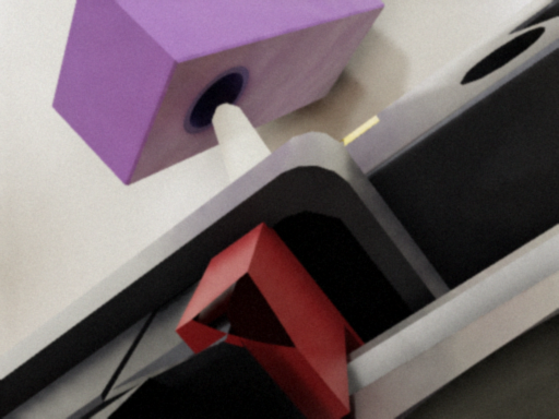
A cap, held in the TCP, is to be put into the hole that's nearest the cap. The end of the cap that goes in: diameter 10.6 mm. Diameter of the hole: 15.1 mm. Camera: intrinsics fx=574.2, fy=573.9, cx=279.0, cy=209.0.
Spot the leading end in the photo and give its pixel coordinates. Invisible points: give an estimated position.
[222, 107]

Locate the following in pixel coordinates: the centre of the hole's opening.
[217, 101]

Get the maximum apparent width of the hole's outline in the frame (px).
71 px

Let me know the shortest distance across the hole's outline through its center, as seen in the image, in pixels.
28 px

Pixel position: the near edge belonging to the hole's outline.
[206, 90]

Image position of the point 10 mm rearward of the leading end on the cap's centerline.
[242, 147]

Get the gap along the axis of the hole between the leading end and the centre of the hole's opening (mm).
2 mm

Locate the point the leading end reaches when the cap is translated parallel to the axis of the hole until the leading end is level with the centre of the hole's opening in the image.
[215, 101]

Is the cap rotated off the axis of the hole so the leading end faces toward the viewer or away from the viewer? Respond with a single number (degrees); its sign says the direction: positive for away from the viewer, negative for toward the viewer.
4

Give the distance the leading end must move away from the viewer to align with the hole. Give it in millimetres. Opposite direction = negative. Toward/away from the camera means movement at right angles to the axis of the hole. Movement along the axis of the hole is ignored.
0

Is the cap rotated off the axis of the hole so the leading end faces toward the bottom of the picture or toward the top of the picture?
up

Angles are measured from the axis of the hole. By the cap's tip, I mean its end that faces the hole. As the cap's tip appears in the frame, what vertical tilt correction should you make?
Tip tilted down

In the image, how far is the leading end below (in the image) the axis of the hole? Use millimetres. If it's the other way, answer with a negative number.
0

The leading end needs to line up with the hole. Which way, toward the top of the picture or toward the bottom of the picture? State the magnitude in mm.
0 mm

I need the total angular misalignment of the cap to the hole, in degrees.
18 degrees
